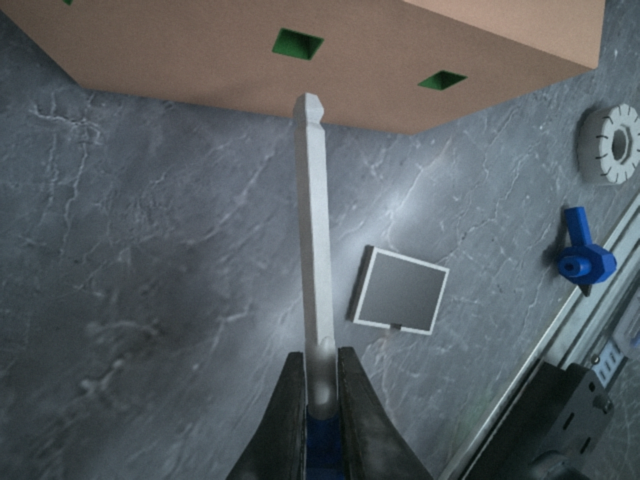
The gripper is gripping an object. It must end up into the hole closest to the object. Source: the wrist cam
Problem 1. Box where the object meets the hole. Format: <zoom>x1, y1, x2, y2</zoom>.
<zoom>180, 0, 430, 250</zoom>
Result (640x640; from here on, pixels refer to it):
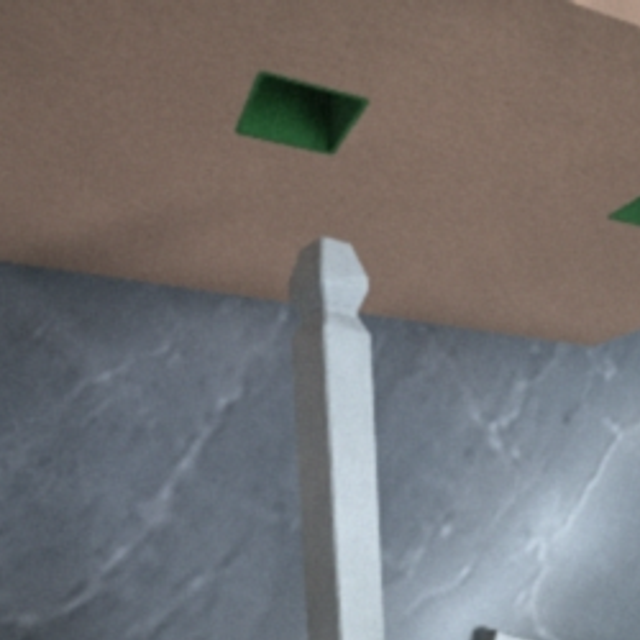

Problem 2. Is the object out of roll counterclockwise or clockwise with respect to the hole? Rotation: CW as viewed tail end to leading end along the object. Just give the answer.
clockwise

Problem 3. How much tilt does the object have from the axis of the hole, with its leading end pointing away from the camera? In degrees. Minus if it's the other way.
+1

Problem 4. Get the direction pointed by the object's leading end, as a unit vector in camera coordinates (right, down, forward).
[-0.05, -0.99, -0.10]

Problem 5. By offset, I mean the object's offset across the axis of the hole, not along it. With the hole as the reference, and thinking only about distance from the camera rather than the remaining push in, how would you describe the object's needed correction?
Closer to the camera

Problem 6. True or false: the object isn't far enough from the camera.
False

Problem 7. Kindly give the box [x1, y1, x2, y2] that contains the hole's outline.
[239, 74, 364, 152]

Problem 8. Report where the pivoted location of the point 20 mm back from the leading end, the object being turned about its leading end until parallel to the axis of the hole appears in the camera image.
(323, 419)

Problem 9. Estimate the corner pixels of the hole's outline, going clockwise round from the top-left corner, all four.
(263, 74), (364, 101), (330, 152), (239, 131)

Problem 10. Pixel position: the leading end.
(325, 245)

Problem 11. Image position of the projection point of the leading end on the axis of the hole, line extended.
(298, 227)

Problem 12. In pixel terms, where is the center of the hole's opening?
(299, 117)

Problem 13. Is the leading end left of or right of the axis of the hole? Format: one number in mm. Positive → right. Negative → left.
+3

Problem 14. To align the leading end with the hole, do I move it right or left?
left

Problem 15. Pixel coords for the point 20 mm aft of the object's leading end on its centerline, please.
(334, 418)

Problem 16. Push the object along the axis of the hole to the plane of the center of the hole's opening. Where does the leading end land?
(327, 141)

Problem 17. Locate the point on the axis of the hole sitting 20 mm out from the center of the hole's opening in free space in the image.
(297, 306)
